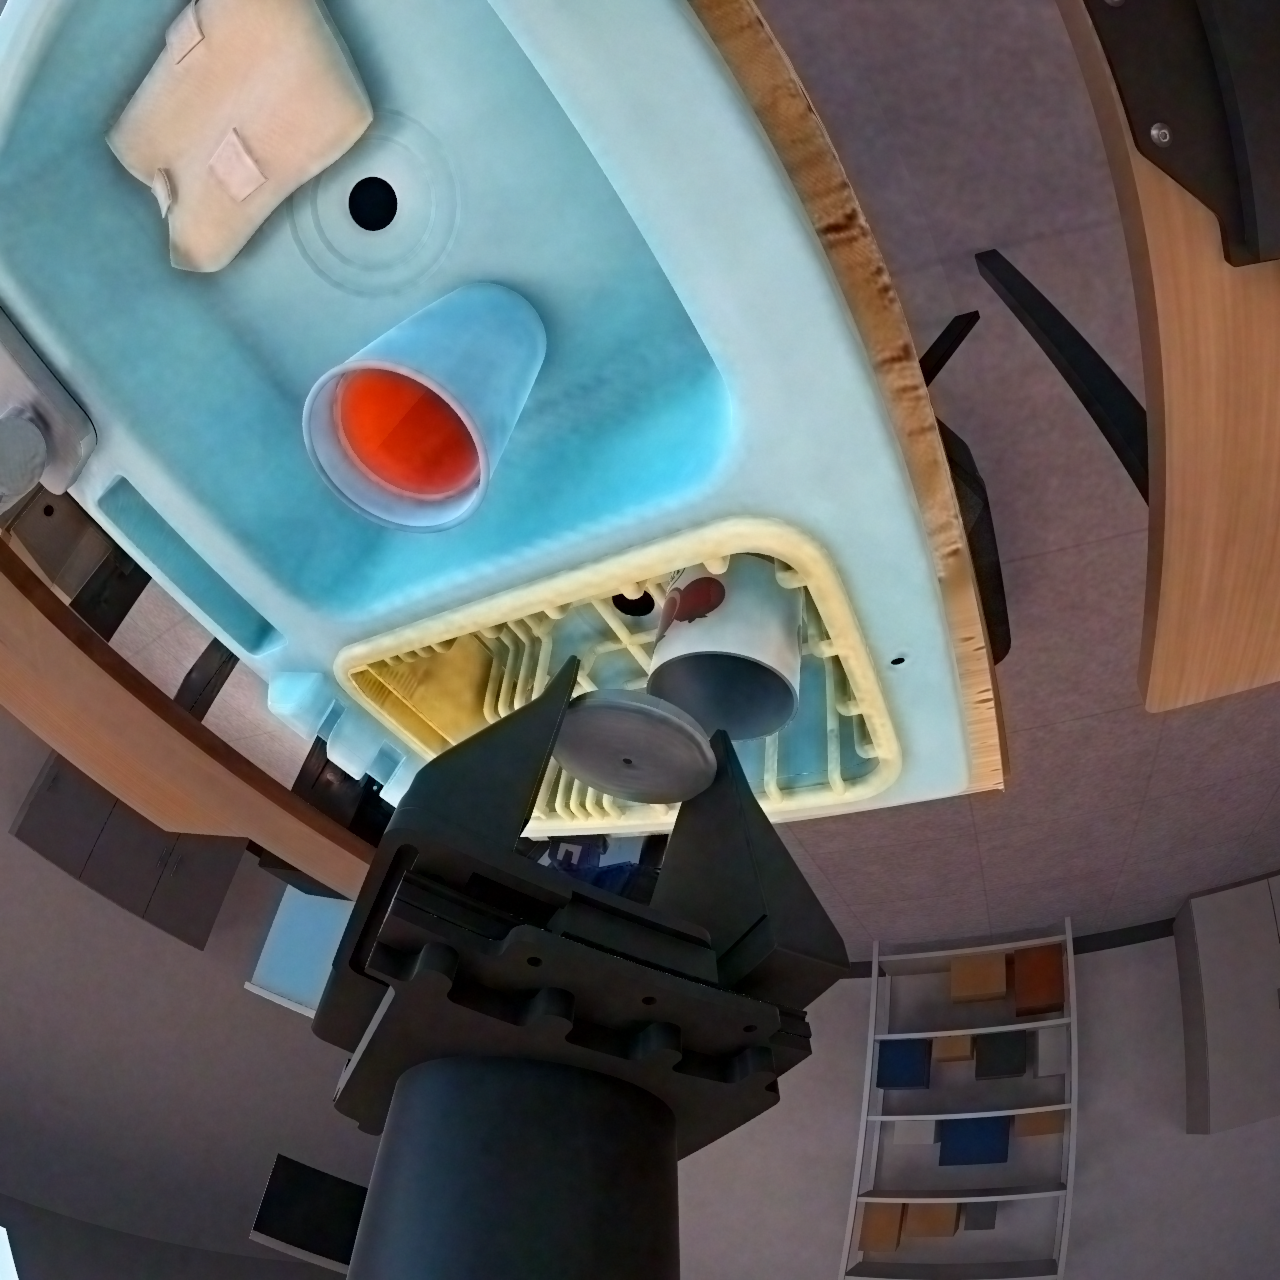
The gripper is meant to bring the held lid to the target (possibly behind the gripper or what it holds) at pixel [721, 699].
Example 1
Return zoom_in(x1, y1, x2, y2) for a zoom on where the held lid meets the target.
zoom_in(340, 440, 840, 940)
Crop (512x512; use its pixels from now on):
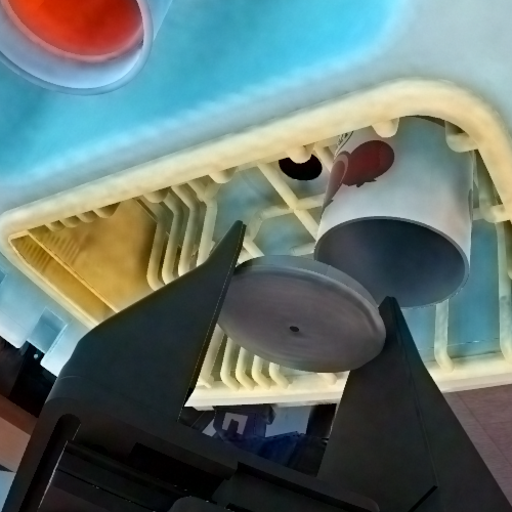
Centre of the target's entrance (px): [390, 266]
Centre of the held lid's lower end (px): [301, 305]
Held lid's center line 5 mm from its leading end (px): [297, 320]
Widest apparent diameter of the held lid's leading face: 157 px
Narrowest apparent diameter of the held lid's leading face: 86 px
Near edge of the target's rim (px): [402, 219]
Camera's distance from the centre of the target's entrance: 18.9 cm
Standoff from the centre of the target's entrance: 20 mm
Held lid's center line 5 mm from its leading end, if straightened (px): [298, 321]
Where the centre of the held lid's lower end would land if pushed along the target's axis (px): [314, 246]
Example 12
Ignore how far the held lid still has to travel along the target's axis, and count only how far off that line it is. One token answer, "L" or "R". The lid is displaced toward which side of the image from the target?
L
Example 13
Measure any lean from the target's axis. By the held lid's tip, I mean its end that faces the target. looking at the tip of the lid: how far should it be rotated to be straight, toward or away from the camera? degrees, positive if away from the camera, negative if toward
-2°
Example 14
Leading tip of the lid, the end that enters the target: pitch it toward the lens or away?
Toward the lens
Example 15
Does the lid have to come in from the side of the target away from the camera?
No
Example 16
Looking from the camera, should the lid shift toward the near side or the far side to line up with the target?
Far side
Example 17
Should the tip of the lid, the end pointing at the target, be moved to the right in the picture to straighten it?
No
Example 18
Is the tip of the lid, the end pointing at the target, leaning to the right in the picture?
Yes
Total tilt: 4°
